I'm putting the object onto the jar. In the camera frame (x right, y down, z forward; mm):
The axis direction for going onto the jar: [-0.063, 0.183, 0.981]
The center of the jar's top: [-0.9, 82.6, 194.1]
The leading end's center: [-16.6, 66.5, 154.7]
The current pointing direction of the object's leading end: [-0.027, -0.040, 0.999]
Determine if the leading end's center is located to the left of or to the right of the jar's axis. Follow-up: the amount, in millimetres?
18 mm left
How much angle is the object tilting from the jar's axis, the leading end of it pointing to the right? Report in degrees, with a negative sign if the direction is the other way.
2
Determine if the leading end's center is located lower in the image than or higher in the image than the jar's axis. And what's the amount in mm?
9 mm higher
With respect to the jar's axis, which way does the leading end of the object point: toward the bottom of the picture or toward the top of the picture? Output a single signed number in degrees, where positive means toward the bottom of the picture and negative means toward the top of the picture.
-13
